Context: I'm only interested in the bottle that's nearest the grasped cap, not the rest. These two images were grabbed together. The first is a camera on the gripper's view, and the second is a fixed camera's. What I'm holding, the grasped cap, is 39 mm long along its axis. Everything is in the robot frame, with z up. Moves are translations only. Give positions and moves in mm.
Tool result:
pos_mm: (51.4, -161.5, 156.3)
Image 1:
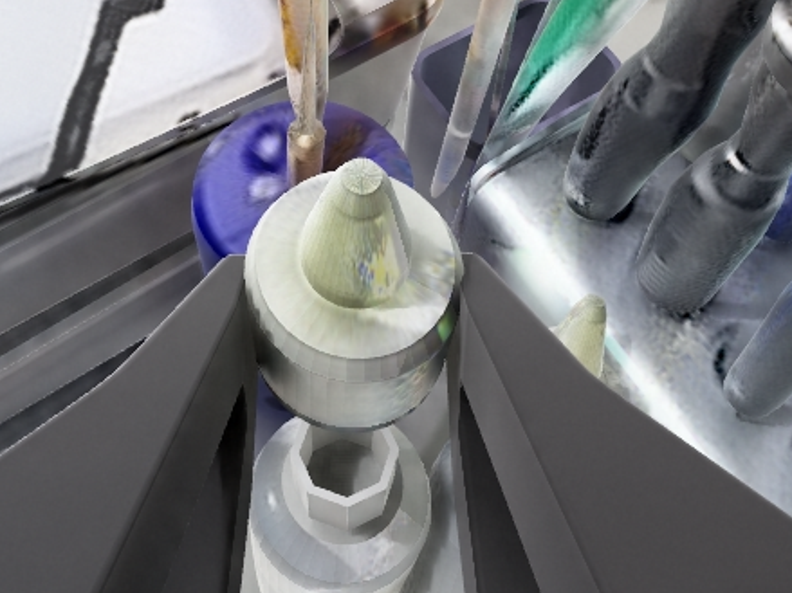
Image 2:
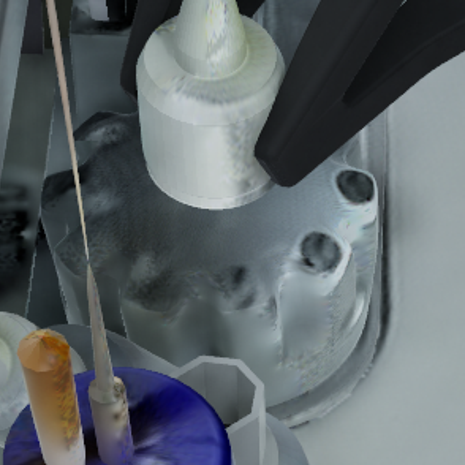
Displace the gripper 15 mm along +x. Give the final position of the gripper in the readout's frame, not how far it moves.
(66.4, -161.5, 156.3)
